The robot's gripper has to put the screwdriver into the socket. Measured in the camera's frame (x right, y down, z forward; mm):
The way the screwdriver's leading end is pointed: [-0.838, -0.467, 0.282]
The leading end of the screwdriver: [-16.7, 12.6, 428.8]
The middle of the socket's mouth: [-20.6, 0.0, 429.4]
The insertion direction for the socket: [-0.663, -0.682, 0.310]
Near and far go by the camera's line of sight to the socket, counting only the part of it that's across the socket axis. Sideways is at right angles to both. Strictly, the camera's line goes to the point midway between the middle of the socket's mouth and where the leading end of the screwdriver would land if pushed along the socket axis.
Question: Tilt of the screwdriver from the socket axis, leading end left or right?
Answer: left

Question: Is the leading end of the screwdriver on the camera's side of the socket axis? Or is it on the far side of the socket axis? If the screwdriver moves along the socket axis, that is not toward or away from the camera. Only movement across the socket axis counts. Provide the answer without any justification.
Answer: far side

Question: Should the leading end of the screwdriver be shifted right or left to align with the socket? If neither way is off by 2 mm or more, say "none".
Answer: right
